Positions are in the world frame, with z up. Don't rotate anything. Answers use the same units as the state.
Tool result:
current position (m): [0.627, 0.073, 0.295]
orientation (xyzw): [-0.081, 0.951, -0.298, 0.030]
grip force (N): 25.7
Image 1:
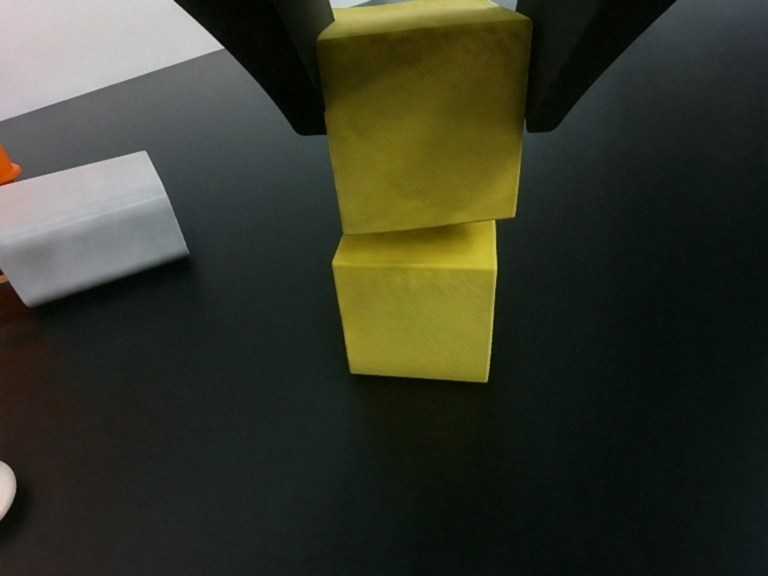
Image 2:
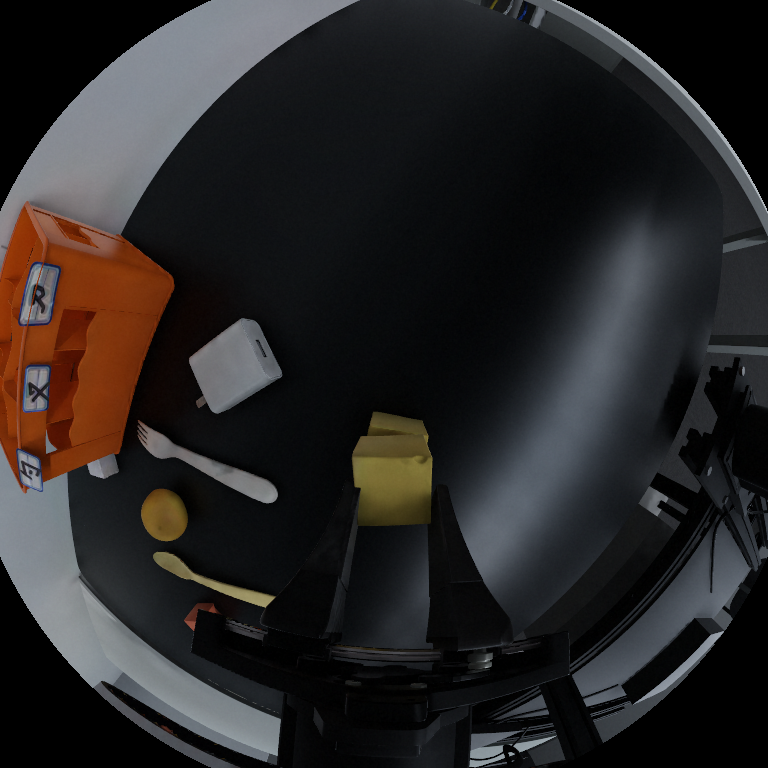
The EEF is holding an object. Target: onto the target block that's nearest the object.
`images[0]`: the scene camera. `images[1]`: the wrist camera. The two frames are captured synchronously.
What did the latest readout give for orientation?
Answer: [-0.081, 0.951, -0.298, 0.030]

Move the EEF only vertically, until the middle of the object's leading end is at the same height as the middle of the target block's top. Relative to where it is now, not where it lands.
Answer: [0.000, 0.000, -0.008]

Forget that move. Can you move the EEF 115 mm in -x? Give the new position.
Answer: [0.512, 0.073, 0.295]
